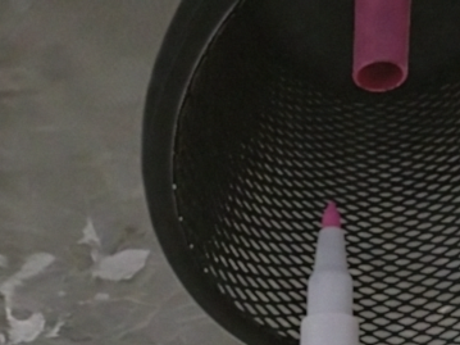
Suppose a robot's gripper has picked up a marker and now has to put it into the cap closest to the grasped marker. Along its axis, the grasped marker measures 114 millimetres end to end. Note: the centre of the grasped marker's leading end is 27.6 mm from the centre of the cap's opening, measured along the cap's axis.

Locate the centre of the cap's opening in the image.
(379, 75)

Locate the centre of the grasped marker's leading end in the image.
(331, 203)

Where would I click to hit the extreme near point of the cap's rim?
(381, 61)

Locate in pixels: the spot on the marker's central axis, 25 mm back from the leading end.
(329, 327)

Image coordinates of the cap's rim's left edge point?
(356, 76)

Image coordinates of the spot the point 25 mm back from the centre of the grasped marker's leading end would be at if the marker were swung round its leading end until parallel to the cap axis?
(326, 334)

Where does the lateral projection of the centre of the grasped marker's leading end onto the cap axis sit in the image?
(373, 218)

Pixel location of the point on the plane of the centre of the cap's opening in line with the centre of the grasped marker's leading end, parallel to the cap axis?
(337, 51)

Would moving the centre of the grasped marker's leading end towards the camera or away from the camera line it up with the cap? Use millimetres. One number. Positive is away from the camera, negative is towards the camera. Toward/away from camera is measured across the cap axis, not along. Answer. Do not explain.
+7.9

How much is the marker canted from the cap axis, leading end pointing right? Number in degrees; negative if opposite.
-1

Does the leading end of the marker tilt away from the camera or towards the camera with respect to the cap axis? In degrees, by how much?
Away, 11 deg

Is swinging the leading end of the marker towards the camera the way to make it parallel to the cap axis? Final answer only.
Yes

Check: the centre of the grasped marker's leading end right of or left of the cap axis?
Left

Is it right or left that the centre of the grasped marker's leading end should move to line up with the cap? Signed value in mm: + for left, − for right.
-8.5
